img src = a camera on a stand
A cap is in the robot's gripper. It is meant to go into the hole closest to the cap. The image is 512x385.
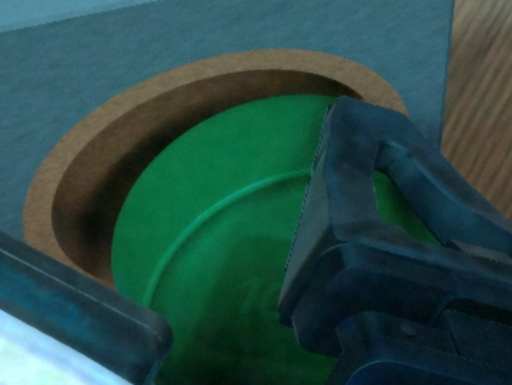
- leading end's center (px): [276, 235]
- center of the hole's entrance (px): [219, 183]
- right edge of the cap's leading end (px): [434, 176]
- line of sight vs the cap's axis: 39 degrees
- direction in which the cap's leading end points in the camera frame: [-0.25, -0.57, 0.79]
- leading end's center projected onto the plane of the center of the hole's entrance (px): [260, 189]

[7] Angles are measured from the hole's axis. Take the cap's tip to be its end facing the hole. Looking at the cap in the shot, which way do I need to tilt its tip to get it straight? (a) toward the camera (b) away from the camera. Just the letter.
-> a

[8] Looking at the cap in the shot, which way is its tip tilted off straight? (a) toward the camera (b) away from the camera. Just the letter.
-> b

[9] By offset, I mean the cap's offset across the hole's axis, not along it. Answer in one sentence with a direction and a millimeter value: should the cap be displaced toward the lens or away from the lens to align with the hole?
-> It should be displaced 6.5 mm toward the lens.

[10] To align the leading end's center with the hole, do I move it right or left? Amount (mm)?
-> left, 7.4 mm

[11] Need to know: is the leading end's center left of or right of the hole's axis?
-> right
